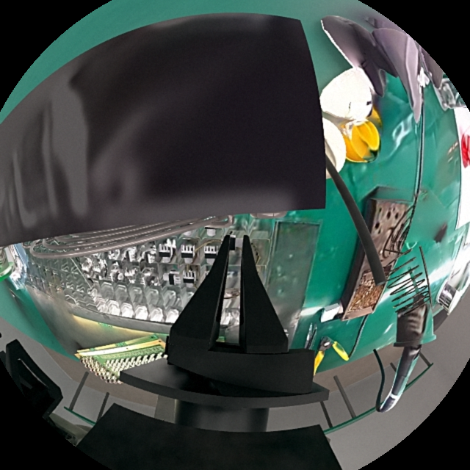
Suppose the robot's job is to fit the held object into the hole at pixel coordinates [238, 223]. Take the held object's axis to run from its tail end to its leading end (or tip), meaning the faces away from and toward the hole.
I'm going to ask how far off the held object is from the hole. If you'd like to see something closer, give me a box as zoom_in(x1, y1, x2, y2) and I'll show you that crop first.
zoom_in(190, 170, 300, 280)
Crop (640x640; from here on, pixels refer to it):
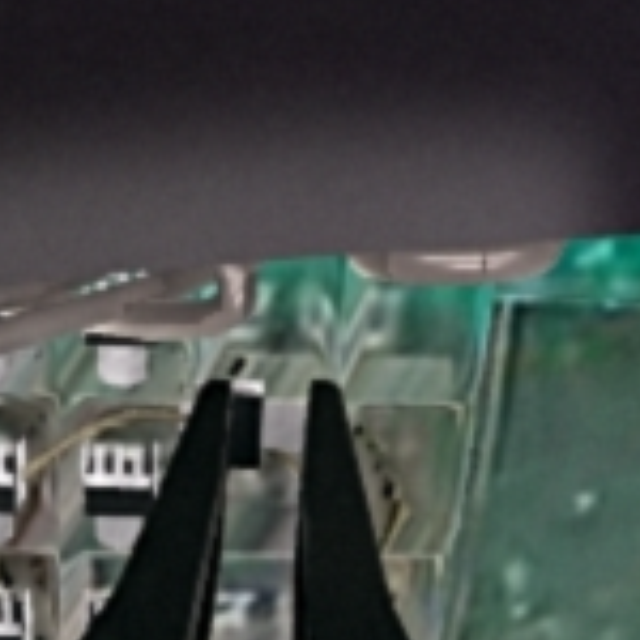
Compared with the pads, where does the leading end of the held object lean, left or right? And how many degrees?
left, 1°
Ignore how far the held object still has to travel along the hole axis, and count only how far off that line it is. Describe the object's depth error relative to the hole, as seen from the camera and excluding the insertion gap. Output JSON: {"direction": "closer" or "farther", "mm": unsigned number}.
{"direction": "farther", "mm": 12.2}
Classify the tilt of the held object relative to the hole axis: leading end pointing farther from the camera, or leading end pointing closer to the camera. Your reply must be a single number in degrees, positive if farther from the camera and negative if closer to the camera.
10
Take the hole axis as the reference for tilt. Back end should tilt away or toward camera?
away
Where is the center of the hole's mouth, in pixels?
(277, 311)
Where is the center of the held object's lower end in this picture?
(245, 416)
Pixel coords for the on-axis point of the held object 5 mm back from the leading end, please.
(244, 424)
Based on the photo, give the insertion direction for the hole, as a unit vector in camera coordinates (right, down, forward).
[-0.06, -0.32, 0.94]
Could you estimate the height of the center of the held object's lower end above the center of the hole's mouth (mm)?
3.9 mm
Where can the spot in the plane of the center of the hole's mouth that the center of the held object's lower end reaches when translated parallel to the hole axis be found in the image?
(243, 406)
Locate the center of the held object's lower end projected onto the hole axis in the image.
(280, 319)
